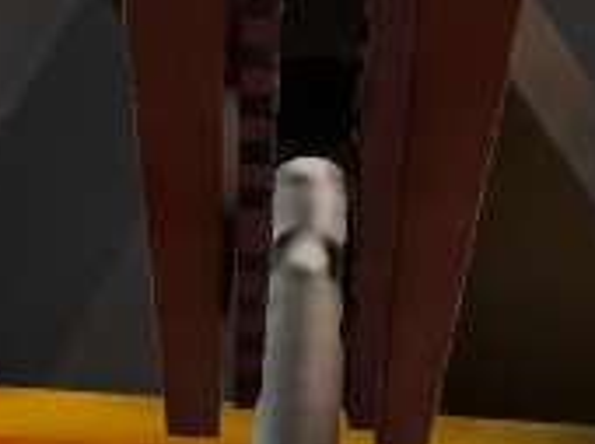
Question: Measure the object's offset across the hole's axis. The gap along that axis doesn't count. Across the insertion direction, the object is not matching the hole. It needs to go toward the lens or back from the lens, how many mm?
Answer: Toward the lens, 4.2 mm.
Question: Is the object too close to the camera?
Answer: No.
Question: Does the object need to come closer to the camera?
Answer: Yes.
